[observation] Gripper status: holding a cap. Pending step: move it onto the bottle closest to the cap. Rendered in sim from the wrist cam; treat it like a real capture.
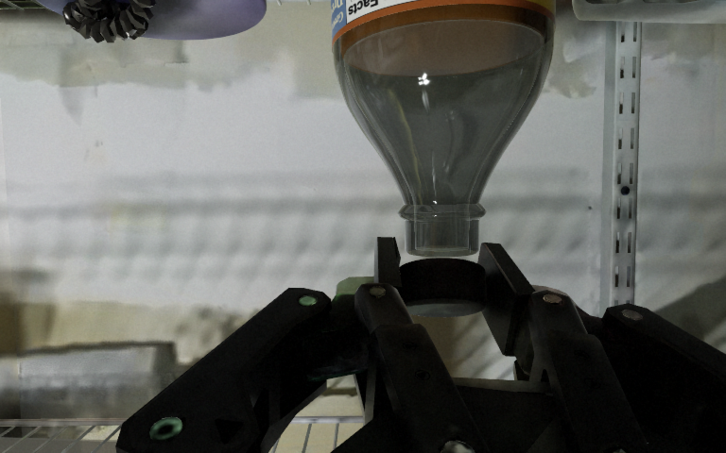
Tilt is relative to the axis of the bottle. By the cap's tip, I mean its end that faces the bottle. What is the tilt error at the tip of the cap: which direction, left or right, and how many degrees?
Left, 2°
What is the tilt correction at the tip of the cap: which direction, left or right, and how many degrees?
Right, 2°
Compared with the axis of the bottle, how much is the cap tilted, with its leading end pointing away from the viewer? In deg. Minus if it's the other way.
27
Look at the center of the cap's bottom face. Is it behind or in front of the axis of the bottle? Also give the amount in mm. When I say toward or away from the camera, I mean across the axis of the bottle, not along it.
Unclear from this view: somewhere between 0.0 mm and 12.0 mm behind. I'd look again from closer, or from another side.
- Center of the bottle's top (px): (441, 252)
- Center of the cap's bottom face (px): (440, 272)
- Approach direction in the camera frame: [-0.01, -1.00, -0.07]
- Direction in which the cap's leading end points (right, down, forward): [0.04, -0.92, 0.39]
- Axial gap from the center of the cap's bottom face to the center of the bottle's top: 7.0 mm
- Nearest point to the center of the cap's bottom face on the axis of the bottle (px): (441, 273)
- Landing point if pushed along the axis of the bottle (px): (440, 251)
